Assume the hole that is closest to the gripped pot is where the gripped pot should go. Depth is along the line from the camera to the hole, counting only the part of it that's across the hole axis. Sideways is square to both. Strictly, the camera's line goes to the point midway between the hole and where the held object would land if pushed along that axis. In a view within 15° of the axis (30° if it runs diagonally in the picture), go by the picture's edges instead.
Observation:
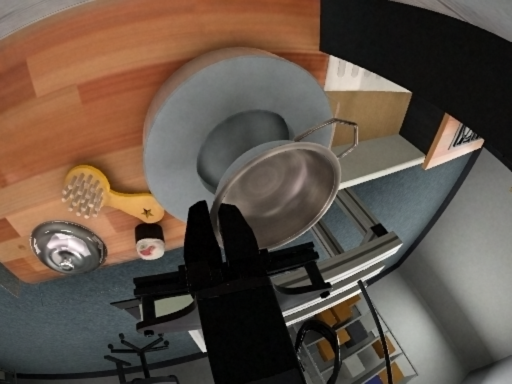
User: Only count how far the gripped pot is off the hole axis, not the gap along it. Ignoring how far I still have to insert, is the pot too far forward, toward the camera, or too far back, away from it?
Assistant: It's too far back.
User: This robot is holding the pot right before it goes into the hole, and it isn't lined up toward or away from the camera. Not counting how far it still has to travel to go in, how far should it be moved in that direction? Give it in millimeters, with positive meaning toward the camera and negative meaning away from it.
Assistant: +11.4 mm
